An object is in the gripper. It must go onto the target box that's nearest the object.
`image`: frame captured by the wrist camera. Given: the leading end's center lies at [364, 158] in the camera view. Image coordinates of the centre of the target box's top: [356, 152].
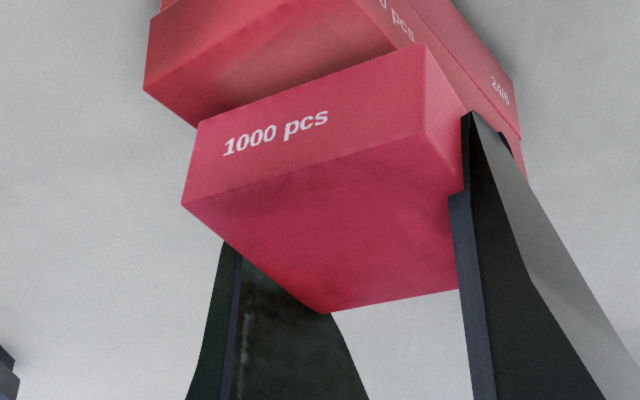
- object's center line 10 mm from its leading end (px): [360, 208]
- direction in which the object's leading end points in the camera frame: [0.09, -0.82, 0.56]
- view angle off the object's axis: 52°
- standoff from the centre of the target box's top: 8.0 mm
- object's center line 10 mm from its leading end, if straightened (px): [365, 208]
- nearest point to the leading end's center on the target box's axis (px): [357, 188]
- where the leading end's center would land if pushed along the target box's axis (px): [362, 121]

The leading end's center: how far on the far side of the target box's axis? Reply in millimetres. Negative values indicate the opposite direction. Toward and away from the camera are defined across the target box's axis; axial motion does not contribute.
-8.7

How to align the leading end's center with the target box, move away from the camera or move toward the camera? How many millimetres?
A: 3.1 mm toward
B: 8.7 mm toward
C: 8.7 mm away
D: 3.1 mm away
C

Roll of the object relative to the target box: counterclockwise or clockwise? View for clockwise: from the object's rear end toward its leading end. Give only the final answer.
clockwise

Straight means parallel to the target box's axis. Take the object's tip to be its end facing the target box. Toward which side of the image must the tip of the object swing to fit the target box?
Left

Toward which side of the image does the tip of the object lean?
Right

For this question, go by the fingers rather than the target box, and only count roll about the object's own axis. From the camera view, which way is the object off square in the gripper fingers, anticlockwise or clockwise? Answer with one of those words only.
clockwise

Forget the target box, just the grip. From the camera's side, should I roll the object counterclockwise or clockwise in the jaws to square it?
counterclockwise
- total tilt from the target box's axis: 5°
